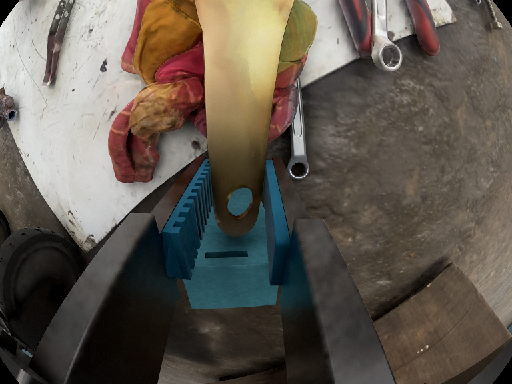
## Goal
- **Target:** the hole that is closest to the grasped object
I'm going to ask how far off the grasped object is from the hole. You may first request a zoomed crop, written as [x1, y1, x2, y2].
[60, 60, 320, 320]
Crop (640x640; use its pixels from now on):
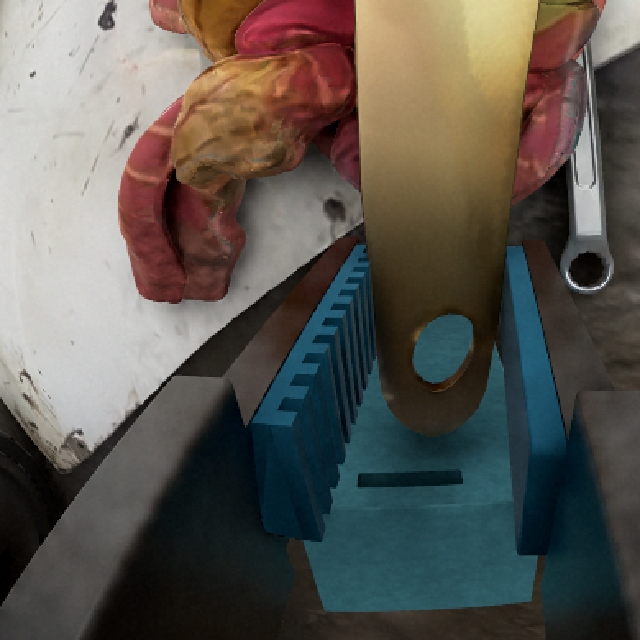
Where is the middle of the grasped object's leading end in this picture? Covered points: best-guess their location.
(434, 433)
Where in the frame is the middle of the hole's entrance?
(409, 479)
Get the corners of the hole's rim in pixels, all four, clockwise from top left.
(358, 473), (461, 469), (463, 484), (356, 488)
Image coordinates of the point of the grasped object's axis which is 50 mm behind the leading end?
(434, 150)
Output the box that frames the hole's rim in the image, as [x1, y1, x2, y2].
[356, 469, 463, 488]
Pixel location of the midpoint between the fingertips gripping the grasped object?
(439, 286)
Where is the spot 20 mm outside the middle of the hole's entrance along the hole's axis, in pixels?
(403, 389)
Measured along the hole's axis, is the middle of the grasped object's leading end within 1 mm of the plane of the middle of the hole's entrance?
No
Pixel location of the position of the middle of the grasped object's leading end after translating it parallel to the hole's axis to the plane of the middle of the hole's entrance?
(435, 470)
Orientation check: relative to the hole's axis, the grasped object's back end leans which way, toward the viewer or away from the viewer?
Toward
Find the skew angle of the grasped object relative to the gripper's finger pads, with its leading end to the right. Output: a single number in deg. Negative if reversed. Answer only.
-1
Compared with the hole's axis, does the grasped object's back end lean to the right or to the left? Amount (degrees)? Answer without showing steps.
Right, 1°
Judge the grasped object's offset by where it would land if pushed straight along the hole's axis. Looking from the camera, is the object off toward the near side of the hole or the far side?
Far side
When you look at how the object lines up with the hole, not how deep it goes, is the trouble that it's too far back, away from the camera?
Yes
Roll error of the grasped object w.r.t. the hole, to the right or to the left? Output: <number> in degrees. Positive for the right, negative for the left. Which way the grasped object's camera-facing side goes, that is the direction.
2
